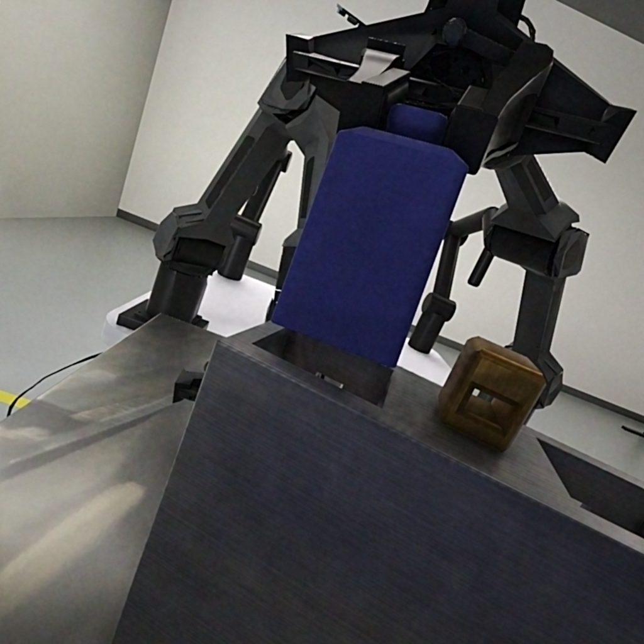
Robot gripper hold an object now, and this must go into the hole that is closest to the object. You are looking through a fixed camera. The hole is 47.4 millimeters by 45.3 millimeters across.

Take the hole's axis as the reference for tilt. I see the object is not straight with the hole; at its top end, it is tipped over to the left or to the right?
It is tipped to the left.
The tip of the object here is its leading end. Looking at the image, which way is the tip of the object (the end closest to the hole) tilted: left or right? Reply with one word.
right
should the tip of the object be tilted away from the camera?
yes
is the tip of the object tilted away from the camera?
no
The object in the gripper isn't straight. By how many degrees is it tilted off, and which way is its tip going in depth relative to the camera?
12°, tip toward the camera
